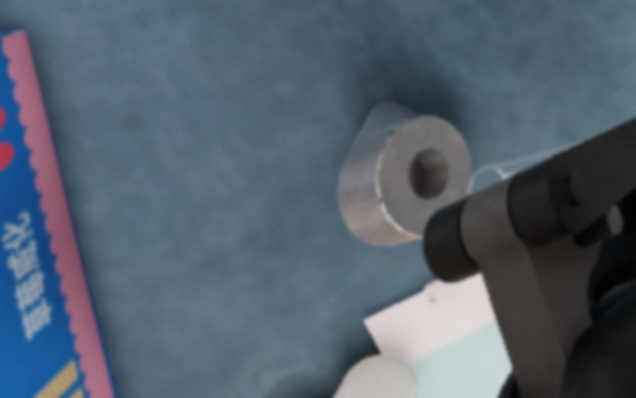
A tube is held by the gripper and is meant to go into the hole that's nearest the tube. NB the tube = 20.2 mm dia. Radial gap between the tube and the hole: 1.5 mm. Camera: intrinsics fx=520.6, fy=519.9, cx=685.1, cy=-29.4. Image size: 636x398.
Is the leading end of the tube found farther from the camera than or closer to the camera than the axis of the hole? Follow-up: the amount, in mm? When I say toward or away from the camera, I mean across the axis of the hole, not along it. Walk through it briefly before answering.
Leading end at (487, 189), hole at (429, 173)
Gap along the axis ≈ 33.0 mm
Pushed straight in, it lands at (432, 203)
Its miss has a component of 1.3 px closer to the camera
Scale that way ≈ 1.79 px/mm
Offset = 1.3 / 1.79 = 0.7 mm
=> Closer, 0.7 mm

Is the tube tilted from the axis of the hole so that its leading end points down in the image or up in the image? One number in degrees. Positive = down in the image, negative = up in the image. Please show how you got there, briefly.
Leading end at (487, 189)
10 mm back along its center line: (502, 186)
If it were straight, that would be at (505, 185)
The difference has a component of 0.3 px down in the image
At about 2.39 px/mm, that's 0.3 / 2.39 = 0.1 mm
Its rear end leans asin(0.1 / 10) = 1° that way, so its leading end points up in the image
=> -1
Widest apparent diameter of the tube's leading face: 49 px
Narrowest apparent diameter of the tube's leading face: 38 px
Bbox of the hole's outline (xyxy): [408, 147, 449, 199]
